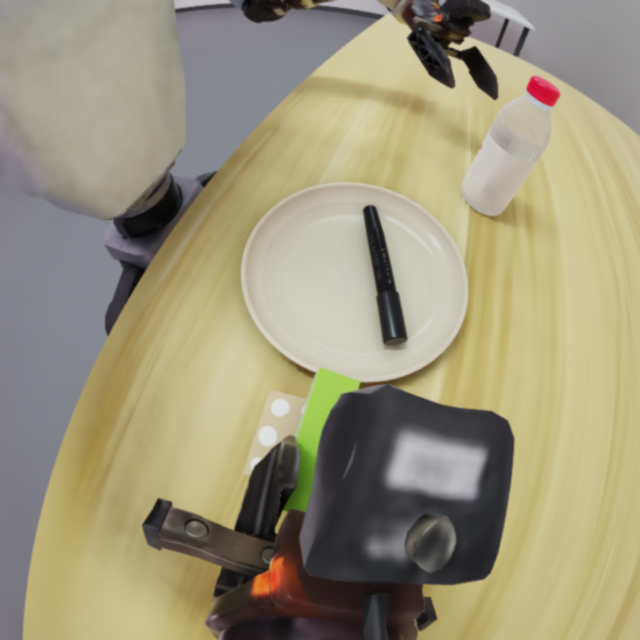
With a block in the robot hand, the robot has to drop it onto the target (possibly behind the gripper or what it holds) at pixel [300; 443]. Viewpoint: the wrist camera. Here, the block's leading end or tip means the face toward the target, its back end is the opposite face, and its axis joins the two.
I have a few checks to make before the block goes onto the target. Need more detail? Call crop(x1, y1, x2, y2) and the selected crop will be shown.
crop(200, 330, 440, 570)
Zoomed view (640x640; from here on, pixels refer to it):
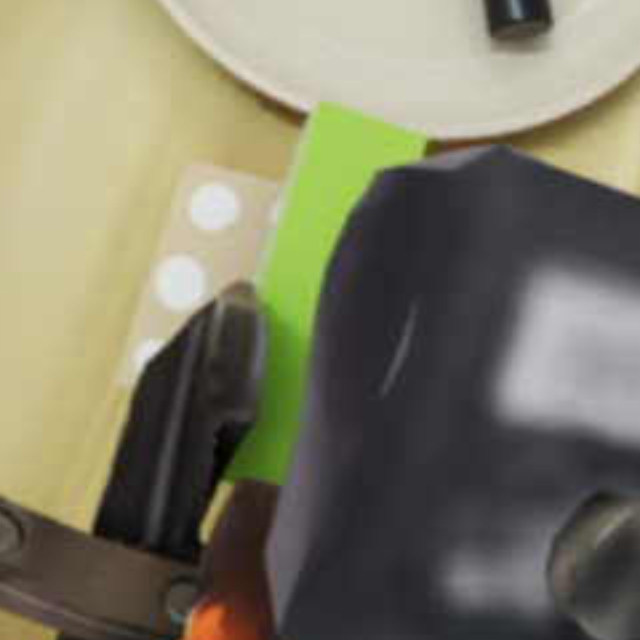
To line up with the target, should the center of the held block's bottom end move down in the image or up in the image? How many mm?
0 mm
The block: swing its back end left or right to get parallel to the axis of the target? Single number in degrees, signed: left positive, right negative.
+9
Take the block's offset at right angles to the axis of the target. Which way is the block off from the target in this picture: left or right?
right
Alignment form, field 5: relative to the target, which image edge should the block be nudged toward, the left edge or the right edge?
Left edge
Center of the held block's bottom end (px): (308,304)
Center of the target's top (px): (267,303)
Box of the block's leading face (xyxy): [193, 116, 409, 498]
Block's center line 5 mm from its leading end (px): (313,302)
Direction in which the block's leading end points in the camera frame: [-0.20, 0.44, 0.88]
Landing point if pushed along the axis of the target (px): (305,304)
